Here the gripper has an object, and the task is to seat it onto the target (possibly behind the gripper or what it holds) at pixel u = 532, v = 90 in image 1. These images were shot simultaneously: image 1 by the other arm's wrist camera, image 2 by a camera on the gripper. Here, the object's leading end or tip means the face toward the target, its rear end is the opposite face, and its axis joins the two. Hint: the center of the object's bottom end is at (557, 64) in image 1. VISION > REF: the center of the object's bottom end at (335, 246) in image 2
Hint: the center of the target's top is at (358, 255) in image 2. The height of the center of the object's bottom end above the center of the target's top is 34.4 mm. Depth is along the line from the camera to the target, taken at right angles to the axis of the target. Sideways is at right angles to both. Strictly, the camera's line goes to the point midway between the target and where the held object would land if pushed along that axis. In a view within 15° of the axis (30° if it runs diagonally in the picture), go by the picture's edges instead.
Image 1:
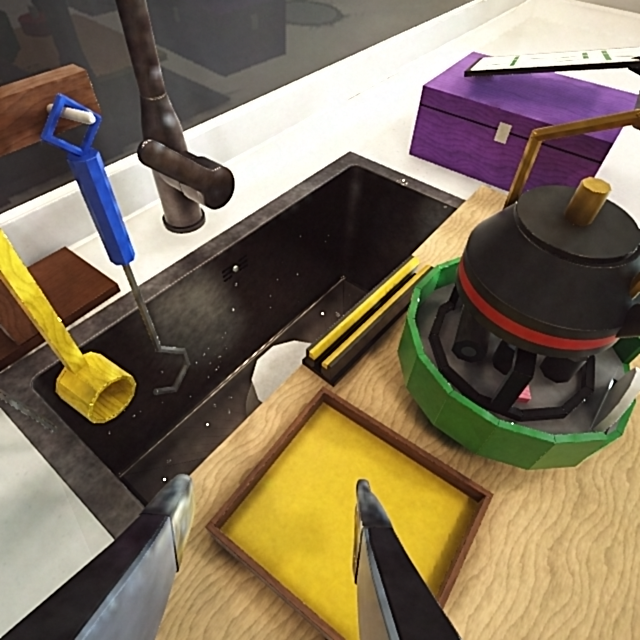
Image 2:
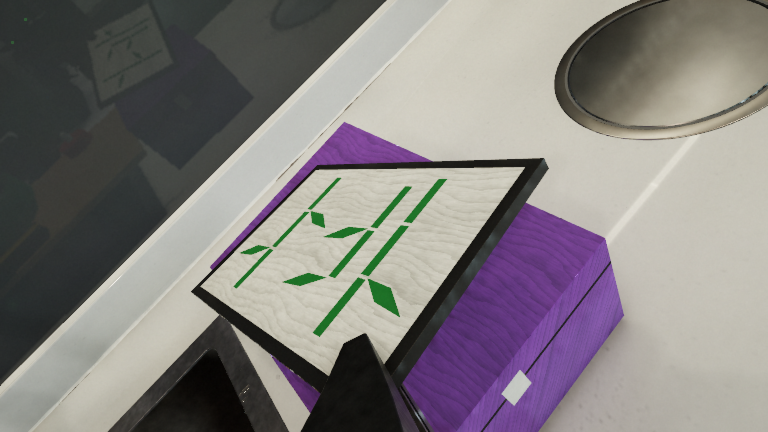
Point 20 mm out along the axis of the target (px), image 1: (539, 72)
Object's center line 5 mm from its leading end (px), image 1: (558, 59)
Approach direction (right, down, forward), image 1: [-0.03, 0.64, 0.76]
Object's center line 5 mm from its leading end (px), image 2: (330, 240)
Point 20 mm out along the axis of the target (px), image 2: (340, 239)
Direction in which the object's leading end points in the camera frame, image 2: [0.52, 0.71, 0.47]
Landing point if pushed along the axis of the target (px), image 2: (367, 275)
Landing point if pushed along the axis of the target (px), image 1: (544, 95)
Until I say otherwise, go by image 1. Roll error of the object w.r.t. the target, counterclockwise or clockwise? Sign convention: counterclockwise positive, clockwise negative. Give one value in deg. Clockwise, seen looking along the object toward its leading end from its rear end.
12
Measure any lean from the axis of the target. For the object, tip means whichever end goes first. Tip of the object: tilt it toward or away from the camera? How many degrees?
Away, 10°
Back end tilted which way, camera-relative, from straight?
Away from the camera.
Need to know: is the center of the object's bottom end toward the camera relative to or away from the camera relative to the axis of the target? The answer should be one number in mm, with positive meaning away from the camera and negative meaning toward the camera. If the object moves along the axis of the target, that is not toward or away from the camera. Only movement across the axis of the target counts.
-8
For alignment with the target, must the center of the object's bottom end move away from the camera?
Yes
